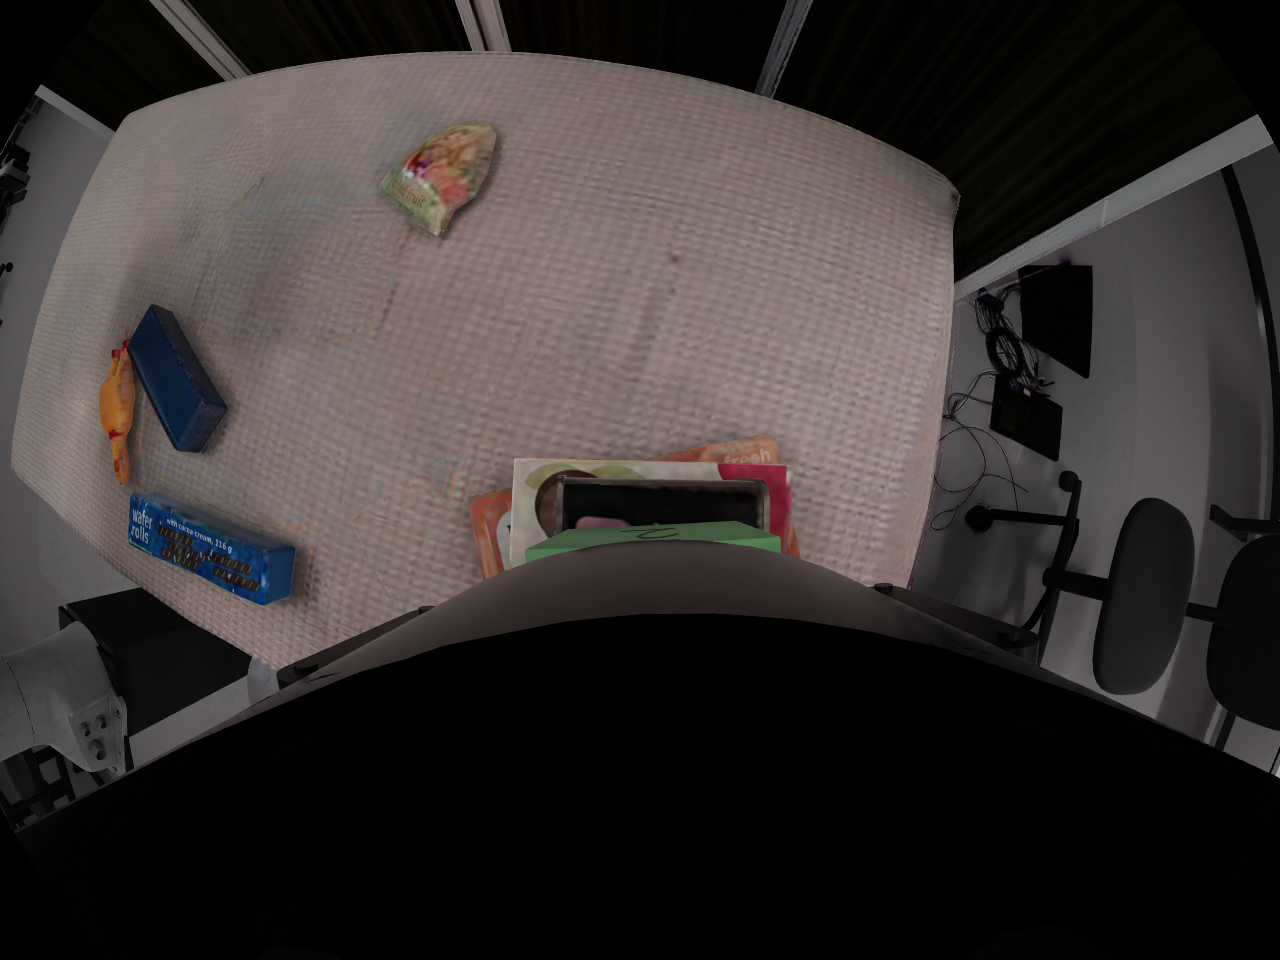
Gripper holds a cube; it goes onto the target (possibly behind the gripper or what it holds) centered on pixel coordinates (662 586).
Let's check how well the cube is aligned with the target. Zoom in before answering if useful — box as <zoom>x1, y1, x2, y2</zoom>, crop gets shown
<zoom>440, 350, 870, 780</zoom>
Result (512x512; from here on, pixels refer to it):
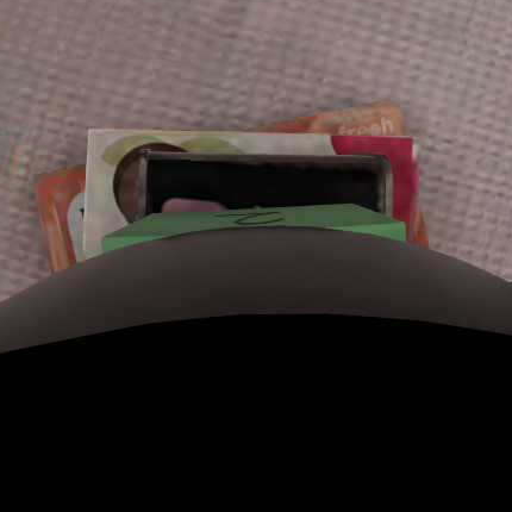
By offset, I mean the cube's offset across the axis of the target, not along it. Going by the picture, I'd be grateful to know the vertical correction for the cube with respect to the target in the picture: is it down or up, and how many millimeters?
Up, 9 mm
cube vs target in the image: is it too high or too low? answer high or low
low
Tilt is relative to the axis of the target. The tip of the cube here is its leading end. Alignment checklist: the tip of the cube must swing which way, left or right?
left
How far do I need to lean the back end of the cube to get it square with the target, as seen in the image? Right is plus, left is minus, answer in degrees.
3°
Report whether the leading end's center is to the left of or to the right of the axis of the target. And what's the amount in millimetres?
3 mm left
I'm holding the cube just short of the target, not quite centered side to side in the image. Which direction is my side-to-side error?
Leftward.
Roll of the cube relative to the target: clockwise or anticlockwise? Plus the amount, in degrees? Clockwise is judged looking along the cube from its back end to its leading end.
4° anticlockwise
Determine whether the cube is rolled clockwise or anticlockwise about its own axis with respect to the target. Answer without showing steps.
Anticlockwise
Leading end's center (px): (257, 308)
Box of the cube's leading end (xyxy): [151, 202, 357, 402]
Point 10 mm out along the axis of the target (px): (267, 287)
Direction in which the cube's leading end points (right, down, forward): [0.02, 0.02, 1.00]
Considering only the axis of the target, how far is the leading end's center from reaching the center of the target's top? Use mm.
Can't tell exactly from nearly end-on: roughly 0 to 11 mm. A side view would settle it.
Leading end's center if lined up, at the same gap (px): (265, 283)
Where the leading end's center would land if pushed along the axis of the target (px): (256, 306)
